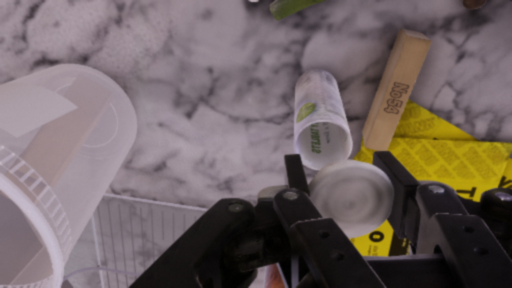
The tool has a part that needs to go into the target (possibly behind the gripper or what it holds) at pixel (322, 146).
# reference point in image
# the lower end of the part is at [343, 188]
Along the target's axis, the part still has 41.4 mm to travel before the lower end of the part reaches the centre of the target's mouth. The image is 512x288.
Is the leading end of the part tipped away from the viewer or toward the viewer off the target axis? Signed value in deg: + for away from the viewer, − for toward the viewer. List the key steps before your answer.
If it were straight, the part would be seen about 36° from end-on
It's seen about 36° from end-on
Its tail end leans 36 - 36 = 0°
So: 0
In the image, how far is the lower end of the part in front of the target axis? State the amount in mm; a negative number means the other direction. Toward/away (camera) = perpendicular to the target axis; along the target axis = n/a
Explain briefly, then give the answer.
Leading end at [343, 188], target at [322, 146]
Gap along the axis ≈ 41.4 mm
Pushed straight in, it lands at [335, 140]
Its miss has a component of 4.1 px toward the viewer
Scale that way ≈ 1.72 px/mm
Offset = 4.1 / 1.72 = 2.4 mm
So: +2.4
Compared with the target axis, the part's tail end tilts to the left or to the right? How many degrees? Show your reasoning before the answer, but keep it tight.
Leading end at [343, 188]
10 mm back along its center line: [349, 203]
If it were straight, that would be at [346, 203]
The difference has a component of 3.0 px to the right
At about 2.66 px/mm, that's 3.0 / 2.66 = 1.1 mm
Its tail end leans asin(1.1 / 10) = 6° that way, so its leading end points to the left
So: 6 degrees right
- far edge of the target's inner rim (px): [326, 168]
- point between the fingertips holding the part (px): [334, 172]
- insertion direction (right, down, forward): [0.10, -0.49, 0.87]
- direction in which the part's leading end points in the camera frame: [-0.01, -0.45, 0.89]
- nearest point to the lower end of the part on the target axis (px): [328, 194]
